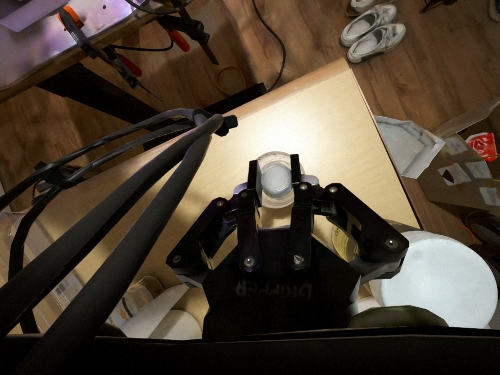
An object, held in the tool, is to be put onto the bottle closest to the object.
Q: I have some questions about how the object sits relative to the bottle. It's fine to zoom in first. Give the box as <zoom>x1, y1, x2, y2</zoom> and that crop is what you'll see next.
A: <zoom>210, 120, 310, 220</zoom>
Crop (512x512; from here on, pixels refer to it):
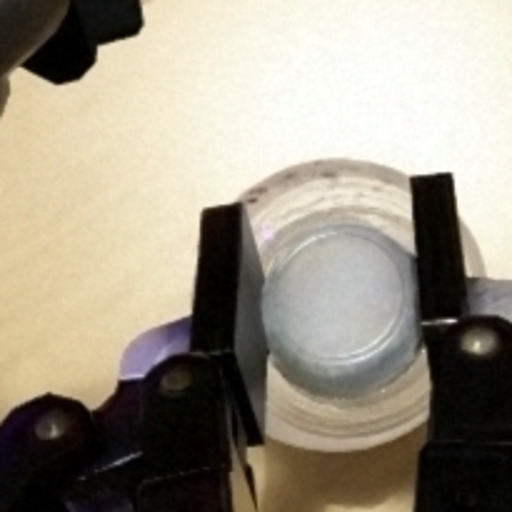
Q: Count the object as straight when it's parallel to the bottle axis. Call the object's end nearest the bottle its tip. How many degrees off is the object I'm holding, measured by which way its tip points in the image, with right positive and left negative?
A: 5°
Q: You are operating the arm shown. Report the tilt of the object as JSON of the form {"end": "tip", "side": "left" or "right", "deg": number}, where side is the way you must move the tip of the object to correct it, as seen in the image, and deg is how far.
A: {"end": "tip", "side": "left", "deg": 5}
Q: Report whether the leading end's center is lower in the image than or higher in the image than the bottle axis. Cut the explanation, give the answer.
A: lower
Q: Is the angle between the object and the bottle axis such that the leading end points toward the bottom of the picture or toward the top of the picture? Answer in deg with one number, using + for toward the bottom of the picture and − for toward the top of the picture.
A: +15
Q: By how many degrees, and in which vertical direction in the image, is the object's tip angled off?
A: 15° down
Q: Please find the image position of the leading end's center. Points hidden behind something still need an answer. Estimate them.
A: (346, 315)
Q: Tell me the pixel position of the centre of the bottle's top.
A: (322, 297)
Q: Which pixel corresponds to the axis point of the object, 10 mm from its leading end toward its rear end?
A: (338, 298)
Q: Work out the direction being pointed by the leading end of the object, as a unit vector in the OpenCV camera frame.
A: [0.23, 0.25, 0.94]
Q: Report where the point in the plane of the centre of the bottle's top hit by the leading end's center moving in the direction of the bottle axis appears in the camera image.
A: (347, 315)
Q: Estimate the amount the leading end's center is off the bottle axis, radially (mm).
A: 6 mm
